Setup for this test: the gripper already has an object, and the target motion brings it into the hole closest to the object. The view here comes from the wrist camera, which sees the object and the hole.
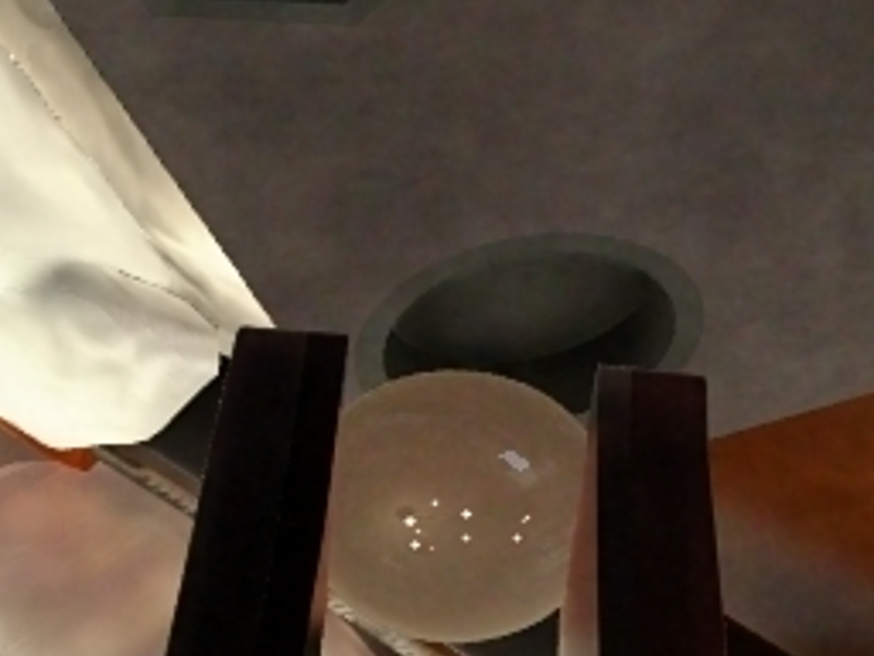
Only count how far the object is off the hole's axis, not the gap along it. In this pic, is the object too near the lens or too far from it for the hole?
Too near

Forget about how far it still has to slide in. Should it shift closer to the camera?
No

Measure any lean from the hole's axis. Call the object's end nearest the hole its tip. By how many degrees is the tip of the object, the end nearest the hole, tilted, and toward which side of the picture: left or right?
7° to the right

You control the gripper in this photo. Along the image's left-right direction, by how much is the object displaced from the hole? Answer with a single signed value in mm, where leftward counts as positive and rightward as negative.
+6.3 mm

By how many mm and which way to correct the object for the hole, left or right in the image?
6.3 mm right

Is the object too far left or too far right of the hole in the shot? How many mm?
Left, 6.3 mm

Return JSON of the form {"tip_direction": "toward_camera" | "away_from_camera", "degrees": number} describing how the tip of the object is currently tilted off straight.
{"tip_direction": "away_from_camera", "degrees": 17}

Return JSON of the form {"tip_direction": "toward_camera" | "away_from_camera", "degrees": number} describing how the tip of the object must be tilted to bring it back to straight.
{"tip_direction": "toward_camera", "degrees": 17}
